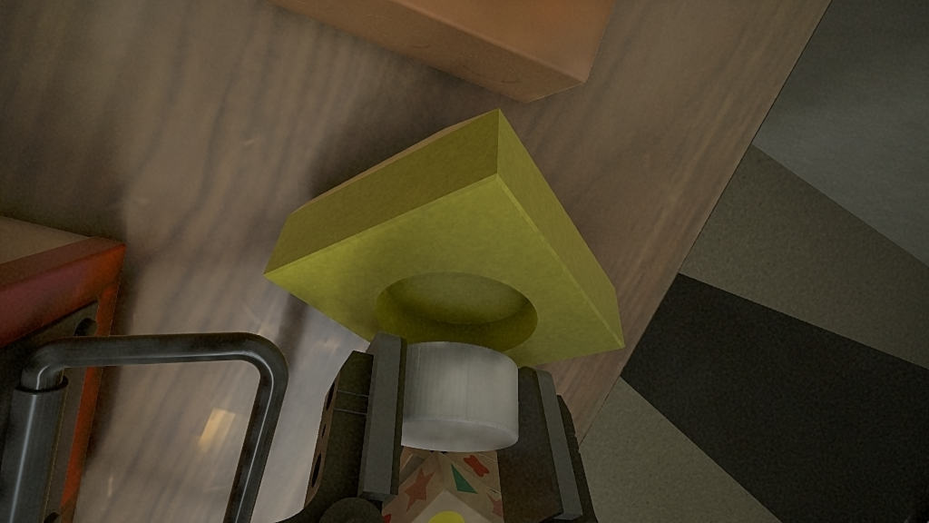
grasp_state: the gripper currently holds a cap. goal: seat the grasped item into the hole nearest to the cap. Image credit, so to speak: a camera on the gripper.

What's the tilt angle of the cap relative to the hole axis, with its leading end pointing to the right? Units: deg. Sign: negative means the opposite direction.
-1
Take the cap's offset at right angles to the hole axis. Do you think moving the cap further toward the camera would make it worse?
No
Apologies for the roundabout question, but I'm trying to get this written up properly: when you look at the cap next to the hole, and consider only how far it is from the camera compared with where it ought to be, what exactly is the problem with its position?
It's too far from the camera
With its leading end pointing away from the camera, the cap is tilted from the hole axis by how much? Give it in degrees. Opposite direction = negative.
-4
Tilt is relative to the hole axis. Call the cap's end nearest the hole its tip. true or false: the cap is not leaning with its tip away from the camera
true
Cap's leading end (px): [450, 367]
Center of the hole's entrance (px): [455, 320]
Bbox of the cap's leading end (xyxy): [384, 341, 517, 388]
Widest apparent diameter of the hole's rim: 164 px
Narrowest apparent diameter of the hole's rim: 83 px
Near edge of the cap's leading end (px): [453, 341]
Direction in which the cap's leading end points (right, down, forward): [0.05, -0.84, 0.55]
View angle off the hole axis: 60 deg
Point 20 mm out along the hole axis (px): [449, 394]
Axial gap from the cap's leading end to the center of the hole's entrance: 8 mm
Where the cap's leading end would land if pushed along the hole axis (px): [453, 343]
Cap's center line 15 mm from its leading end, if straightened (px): [445, 422]
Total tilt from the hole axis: 5 deg
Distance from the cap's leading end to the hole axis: 13 mm
